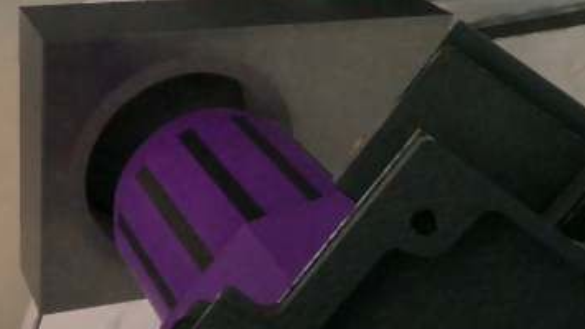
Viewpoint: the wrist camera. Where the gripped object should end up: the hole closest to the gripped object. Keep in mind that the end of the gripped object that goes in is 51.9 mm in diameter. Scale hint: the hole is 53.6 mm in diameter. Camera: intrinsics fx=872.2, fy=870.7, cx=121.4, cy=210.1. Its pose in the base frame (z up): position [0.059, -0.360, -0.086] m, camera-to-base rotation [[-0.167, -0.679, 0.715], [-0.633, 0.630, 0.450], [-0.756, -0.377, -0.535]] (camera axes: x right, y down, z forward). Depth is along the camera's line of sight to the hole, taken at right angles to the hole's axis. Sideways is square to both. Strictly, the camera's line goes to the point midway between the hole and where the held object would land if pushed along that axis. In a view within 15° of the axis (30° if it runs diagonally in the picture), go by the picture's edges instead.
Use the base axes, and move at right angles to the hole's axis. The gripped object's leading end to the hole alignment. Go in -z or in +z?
+z
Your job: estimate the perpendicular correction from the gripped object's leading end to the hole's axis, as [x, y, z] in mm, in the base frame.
[0.4, -1.4, 4.1]
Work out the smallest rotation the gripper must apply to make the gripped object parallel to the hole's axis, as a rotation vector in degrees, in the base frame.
[-1, 3, 2]
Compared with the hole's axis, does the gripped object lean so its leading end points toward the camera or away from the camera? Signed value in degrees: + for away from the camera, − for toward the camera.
-4
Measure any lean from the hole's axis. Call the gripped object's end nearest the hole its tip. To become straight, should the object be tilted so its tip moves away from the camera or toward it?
It should be tilted so its tip moves away from the camera.
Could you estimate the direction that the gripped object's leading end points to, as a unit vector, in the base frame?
[0.97, 0.22, 0.06]
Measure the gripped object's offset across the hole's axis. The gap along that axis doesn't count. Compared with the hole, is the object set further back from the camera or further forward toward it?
Further back
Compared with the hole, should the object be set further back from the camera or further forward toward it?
Further forward
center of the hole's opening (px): (184, 169)
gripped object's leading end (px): (198, 187)
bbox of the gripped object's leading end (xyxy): [112, 106, 279, 261]
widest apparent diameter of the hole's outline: 208 px
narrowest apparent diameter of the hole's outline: 166 px
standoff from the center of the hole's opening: 3.9 mm
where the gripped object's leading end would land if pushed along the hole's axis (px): (192, 180)
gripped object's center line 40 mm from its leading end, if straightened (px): (268, 274)
